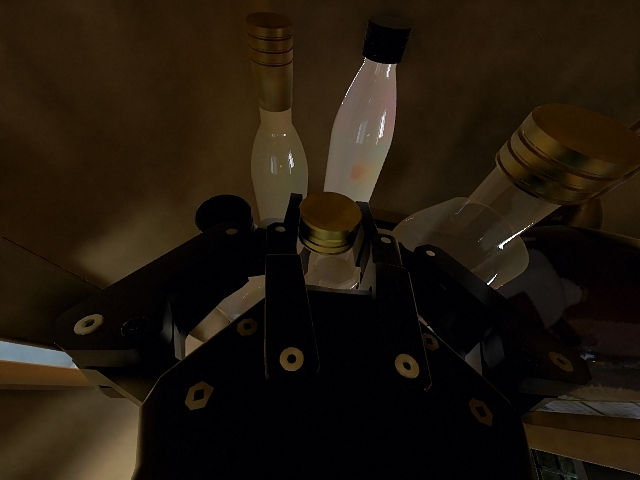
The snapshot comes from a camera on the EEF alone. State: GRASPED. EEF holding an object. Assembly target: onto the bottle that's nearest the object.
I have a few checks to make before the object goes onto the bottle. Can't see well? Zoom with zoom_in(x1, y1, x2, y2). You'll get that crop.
zoom_in(260, 190, 410, 340)
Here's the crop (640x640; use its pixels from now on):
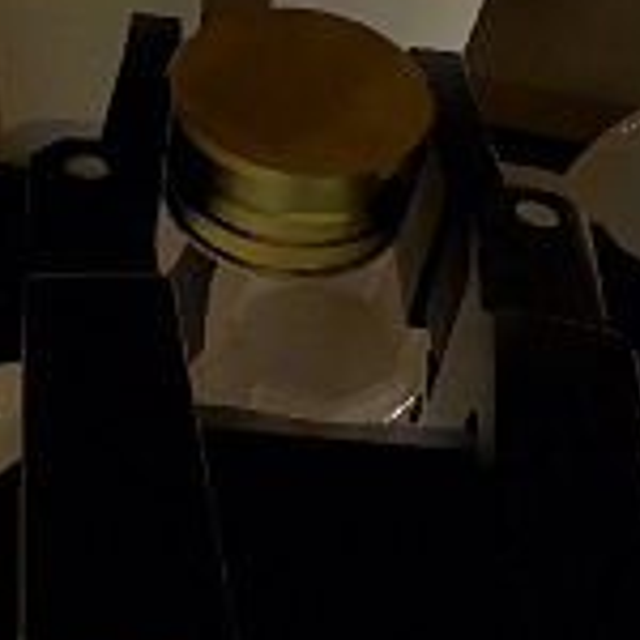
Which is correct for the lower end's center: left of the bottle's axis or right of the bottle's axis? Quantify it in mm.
left, 9.8 mm
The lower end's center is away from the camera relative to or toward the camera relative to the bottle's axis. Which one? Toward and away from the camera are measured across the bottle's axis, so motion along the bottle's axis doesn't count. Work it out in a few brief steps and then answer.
Lower end at [284, 183], bottle at [328, 307]
Gap along the axis ≈ 6.5 mm
Pushed straight on, it lands at [279, 210]
Its miss has a component of 82.6 px away from the camera
Scale that way ≈ 6.13 px/mm
Offset = 82.6 / 6.13 = 13.5 mm
Final answer: away
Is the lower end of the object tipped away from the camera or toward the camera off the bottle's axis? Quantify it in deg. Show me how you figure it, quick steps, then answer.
If it were straight, the object would be seen about 36° from end-on
It's seen about 45° from end-on
Its tail end leans 45 - 36 = 9° away from the camera, so its lower end points toward the camera
Final answer: toward, 9 degrees
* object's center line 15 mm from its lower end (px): [300, 101]
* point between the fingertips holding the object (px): [286, 94]
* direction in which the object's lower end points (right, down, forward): [-0.11, 0.67, 0.73]
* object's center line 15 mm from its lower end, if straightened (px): [298, 114]
